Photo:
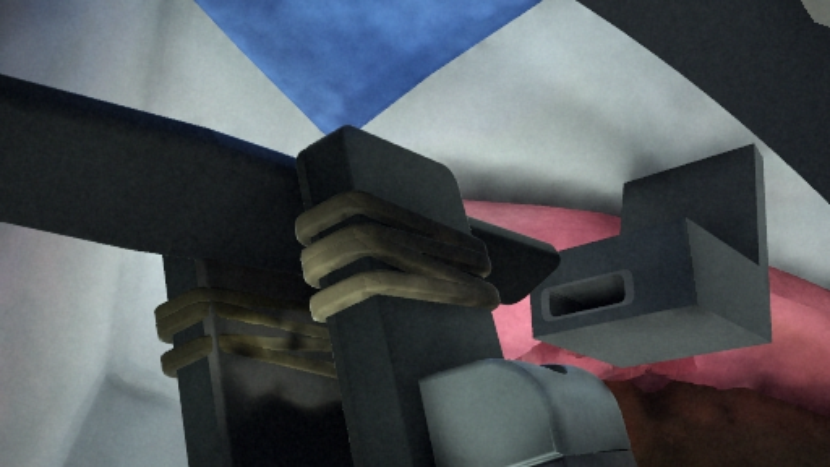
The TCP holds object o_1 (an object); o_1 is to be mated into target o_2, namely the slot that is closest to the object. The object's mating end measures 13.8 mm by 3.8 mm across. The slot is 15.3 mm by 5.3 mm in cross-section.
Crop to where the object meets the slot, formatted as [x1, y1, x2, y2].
[420, 200, 630, 410]
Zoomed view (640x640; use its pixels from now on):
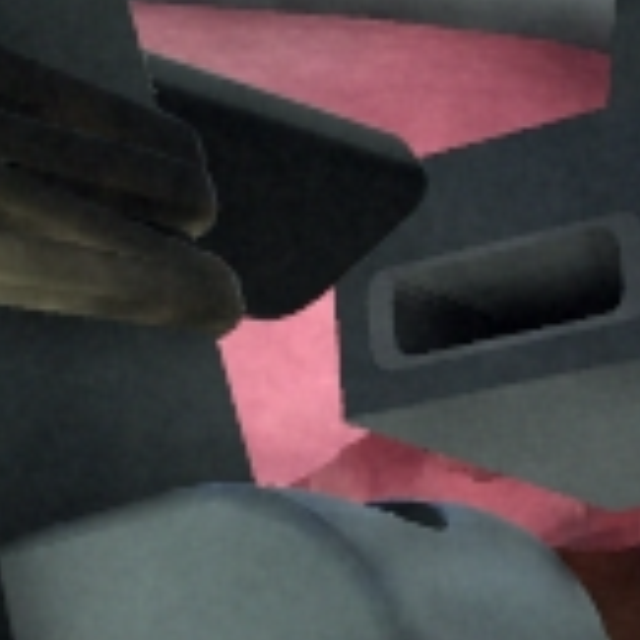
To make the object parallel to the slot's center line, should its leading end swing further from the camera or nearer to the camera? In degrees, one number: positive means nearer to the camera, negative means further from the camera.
5
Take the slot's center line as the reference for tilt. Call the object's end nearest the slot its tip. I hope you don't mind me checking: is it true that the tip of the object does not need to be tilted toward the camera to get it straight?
No
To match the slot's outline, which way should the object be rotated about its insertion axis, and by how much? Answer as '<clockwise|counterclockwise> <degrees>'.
clockwise 29
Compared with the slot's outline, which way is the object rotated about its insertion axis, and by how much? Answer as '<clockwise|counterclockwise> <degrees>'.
counterclockwise 29
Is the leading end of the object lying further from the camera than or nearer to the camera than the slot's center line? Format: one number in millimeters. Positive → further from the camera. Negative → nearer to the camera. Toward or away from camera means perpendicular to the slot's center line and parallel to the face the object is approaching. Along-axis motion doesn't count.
0.5
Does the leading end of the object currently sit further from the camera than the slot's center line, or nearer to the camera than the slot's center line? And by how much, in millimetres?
further, 0.5 mm
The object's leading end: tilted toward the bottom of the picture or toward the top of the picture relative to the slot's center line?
up
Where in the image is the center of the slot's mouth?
(504, 293)
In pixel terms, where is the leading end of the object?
(357, 232)
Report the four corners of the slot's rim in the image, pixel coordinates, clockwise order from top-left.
(389, 277), (616, 223), (626, 310), (396, 360)
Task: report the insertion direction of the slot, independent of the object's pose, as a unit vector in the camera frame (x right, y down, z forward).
[0.64, 0.26, 0.72]
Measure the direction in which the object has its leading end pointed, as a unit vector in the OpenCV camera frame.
[0.61, 0.16, 0.77]
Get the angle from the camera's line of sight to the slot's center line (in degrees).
32°
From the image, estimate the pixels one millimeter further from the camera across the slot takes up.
14.6
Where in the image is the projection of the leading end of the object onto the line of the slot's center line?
(365, 234)
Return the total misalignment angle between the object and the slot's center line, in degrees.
7°
